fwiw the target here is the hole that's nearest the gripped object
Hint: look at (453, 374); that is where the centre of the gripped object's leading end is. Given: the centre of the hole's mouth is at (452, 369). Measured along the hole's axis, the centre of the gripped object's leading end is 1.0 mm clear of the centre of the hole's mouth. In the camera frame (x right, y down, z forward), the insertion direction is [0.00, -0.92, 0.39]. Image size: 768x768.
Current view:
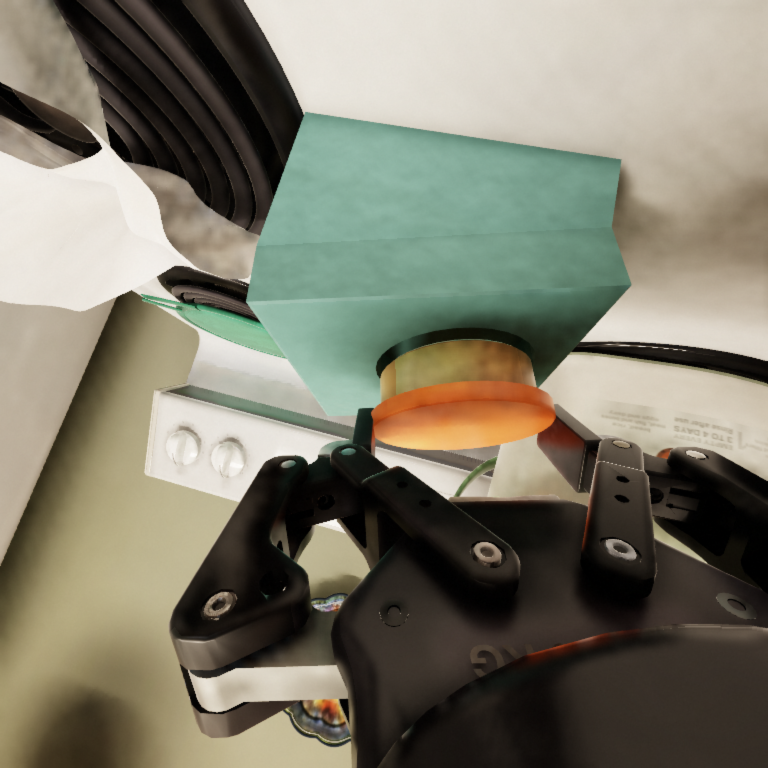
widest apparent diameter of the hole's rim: 159 px
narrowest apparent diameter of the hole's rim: 67 px
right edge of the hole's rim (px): (534, 361)
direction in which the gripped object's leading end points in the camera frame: [-0.02, -0.92, 0.39]
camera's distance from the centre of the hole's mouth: 16.3 cm
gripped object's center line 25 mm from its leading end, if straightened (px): (457, 425)
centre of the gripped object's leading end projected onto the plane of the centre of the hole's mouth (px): (452, 372)
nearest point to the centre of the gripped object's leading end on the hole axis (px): (452, 371)
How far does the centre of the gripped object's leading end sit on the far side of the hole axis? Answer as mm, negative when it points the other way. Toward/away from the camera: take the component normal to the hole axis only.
3.7
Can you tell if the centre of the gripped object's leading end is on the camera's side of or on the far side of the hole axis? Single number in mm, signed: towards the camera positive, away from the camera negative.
-3.7
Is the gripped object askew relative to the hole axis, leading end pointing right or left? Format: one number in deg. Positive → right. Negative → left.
-1
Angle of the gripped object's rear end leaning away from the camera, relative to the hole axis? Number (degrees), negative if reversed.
0
